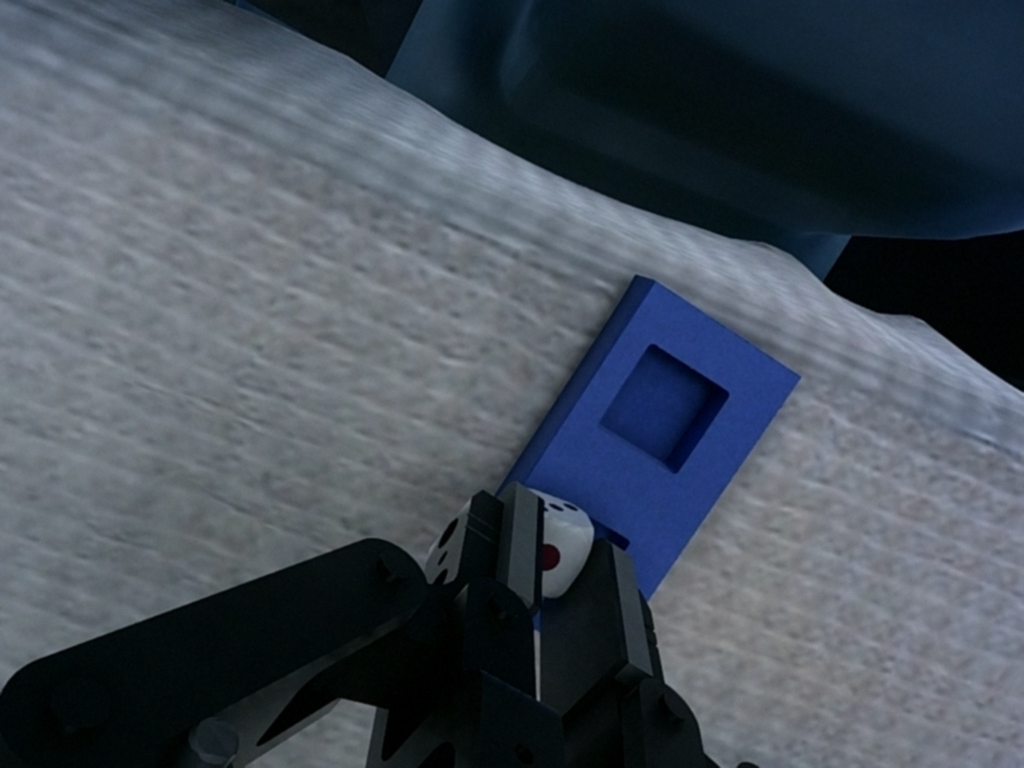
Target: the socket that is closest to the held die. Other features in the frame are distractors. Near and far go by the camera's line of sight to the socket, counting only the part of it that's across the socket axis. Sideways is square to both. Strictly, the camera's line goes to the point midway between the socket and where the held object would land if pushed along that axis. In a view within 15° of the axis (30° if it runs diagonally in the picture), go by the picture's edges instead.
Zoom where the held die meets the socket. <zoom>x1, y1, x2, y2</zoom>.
<zoom>350, 310, 730, 690</zoom>
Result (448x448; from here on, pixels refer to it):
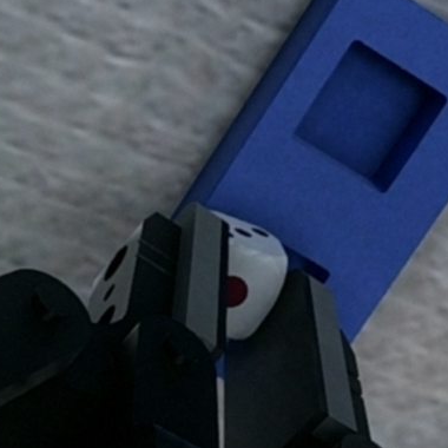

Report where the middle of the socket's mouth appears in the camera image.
[253, 292]

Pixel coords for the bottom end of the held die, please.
[220, 256]

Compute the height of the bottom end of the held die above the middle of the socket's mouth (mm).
2.8 mm

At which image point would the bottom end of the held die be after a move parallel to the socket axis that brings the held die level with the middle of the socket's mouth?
[218, 251]

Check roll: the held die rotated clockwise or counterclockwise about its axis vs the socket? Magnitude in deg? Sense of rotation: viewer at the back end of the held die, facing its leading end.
Counterclockwise, 10°

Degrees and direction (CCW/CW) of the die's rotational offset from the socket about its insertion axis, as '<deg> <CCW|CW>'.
10 CCW

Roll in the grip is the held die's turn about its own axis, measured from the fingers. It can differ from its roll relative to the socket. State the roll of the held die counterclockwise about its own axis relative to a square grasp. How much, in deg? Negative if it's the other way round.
13

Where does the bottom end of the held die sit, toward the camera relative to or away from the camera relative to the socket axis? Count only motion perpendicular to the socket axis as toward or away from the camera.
Toward

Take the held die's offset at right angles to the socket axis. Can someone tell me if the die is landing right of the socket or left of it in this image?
It's landing left of it.
